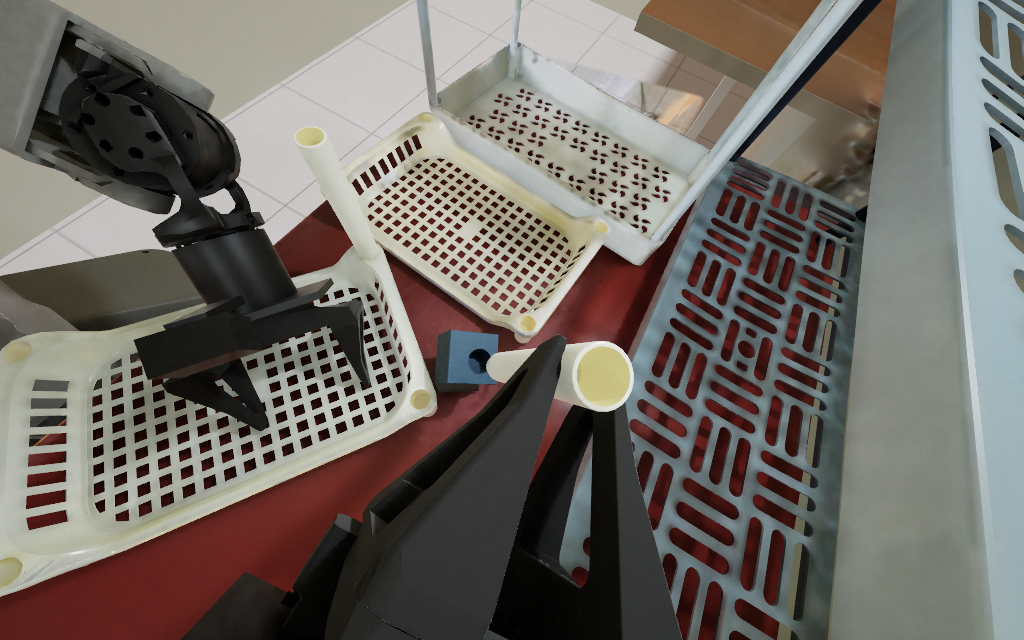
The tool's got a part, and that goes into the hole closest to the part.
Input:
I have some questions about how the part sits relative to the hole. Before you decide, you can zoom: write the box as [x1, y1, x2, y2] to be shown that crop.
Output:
[430, 310, 560, 440]
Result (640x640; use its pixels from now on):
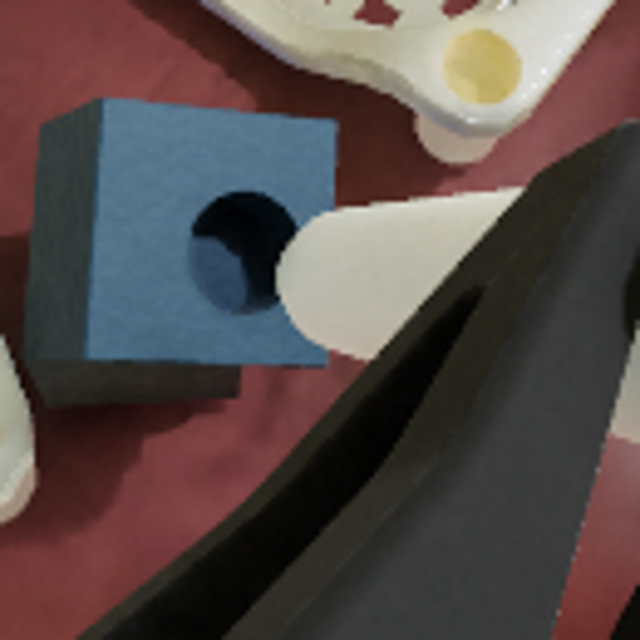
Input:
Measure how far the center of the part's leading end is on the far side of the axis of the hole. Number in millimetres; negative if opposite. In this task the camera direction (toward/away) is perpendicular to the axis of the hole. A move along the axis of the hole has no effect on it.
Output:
-4.4
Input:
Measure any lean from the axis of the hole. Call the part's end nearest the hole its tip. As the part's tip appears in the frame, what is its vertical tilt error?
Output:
Tip tilted up
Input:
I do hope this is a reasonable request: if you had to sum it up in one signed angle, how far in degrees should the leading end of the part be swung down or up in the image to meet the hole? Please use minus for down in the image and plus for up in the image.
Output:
-2°
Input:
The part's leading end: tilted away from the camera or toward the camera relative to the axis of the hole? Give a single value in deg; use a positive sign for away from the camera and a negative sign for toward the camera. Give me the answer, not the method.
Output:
12
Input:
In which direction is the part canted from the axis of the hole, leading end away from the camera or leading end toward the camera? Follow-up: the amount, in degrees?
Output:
12° away
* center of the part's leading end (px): (327, 277)
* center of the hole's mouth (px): (245, 252)
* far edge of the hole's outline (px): (302, 246)
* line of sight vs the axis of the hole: 21°
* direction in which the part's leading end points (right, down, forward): [-0.26, 0.12, 0.96]
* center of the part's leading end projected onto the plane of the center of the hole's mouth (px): (223, 286)
